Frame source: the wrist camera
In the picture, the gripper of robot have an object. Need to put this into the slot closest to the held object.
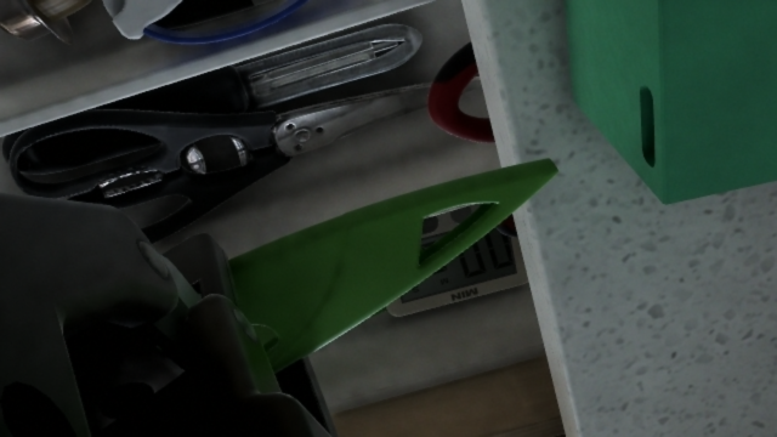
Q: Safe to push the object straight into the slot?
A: No. Tilt the object's rear end 14 deg toward the top of the picture and 3 deg to the near side, pivoting on its leading end. Shift the object 0.0032 m toward the top of the picture and 0.0021 m to the far side. Then guide it straight in.
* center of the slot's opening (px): [647, 126]
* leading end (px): [554, 165]
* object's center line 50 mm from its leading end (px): [308, 285]
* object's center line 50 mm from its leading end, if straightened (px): [283, 224]
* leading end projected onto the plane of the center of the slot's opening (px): [655, 142]
